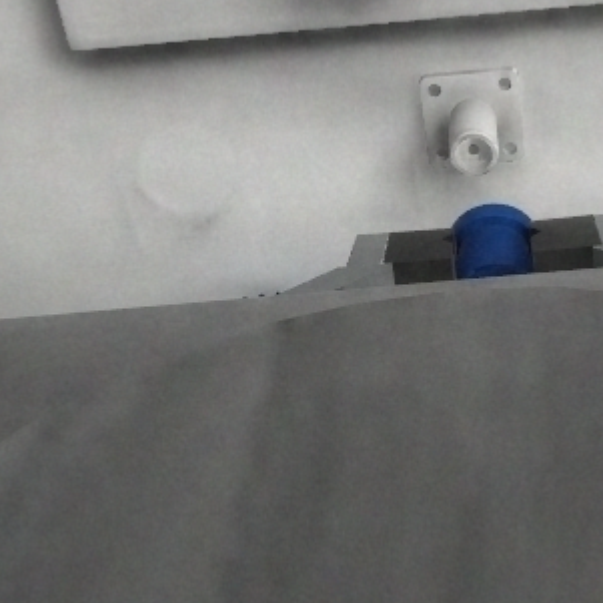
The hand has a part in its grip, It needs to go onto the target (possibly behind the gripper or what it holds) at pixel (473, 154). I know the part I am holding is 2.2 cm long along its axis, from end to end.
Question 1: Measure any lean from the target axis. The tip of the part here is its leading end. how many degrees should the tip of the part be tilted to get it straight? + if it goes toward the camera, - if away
-9°
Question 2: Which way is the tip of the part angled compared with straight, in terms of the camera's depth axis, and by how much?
Toward the camera, 9°
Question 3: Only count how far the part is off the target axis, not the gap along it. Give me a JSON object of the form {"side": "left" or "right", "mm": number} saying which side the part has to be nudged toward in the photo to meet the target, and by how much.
{"side": "left", "mm": 2.5}
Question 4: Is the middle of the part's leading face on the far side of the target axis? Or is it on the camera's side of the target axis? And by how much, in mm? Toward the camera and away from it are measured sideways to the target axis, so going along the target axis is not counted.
far side, 4.1 mm
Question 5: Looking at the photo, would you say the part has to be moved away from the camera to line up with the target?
No
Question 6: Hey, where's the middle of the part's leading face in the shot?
(493, 237)
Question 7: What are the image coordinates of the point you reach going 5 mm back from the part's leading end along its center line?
(494, 257)
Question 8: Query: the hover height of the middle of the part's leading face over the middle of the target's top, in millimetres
21.7 mm
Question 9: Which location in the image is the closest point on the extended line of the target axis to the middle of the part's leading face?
(475, 214)
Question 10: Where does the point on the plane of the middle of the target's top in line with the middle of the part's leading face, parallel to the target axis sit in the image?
(489, 176)
